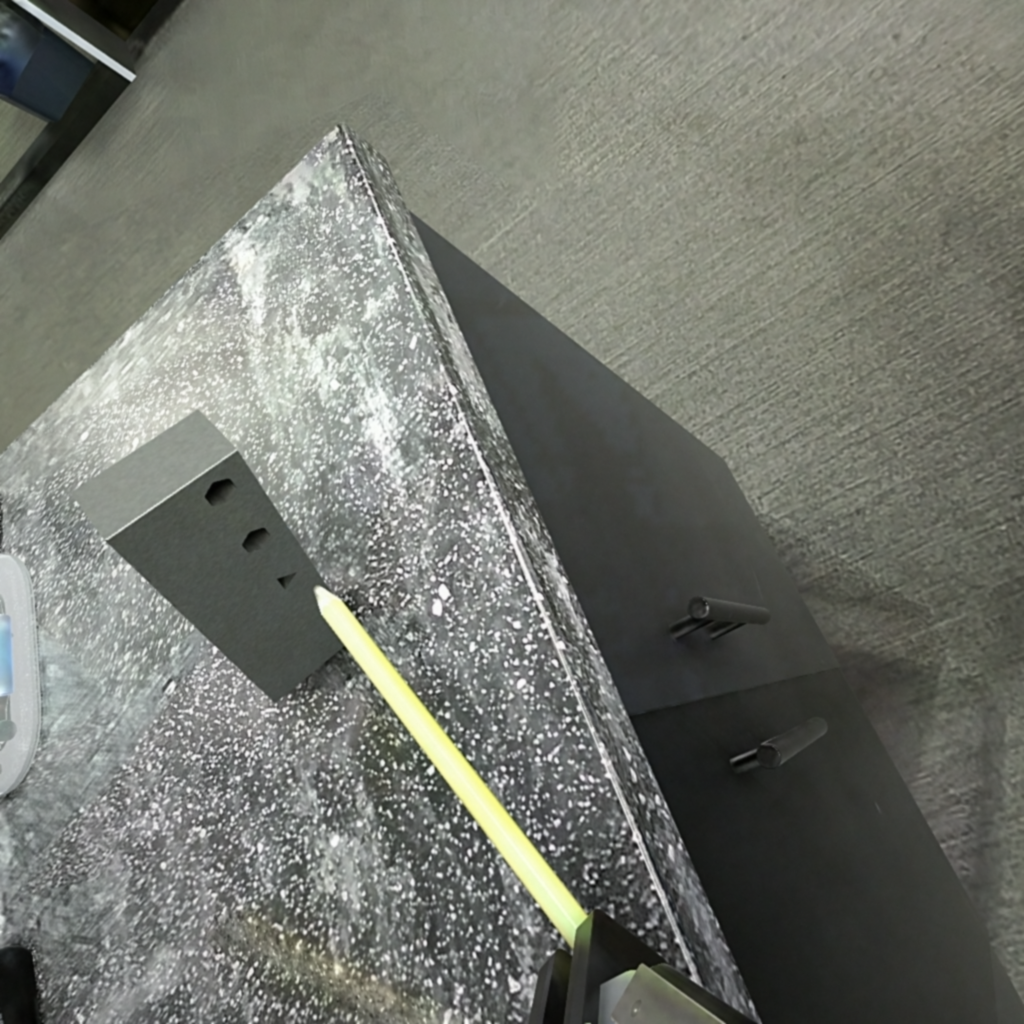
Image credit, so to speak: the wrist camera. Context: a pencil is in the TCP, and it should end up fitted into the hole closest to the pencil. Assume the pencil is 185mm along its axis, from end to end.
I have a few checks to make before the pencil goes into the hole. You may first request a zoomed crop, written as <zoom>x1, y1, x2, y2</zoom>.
<zoom>210, 490, 430, 710</zoom>
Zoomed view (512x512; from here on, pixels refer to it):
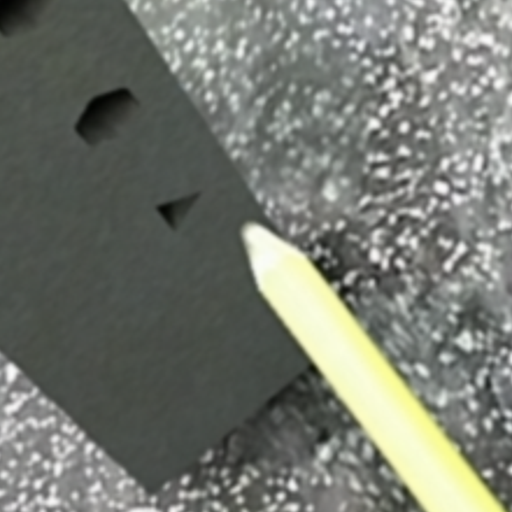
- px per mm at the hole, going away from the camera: 4.6
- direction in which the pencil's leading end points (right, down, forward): [-0.62, -0.59, 0.52]
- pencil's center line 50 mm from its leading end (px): (443, 483)
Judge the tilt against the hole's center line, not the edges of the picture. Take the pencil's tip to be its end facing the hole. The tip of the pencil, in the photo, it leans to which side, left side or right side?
right
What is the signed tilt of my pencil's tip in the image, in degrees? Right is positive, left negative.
4°
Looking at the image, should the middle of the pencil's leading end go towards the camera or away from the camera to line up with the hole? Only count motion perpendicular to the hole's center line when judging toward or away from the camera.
towards
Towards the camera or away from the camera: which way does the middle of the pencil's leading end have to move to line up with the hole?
towards
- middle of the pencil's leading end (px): (247, 226)
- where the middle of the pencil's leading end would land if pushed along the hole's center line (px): (137, 105)
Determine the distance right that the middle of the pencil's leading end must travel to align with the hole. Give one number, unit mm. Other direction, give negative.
-4.1
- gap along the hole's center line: 29.7 mm
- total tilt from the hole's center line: 4°
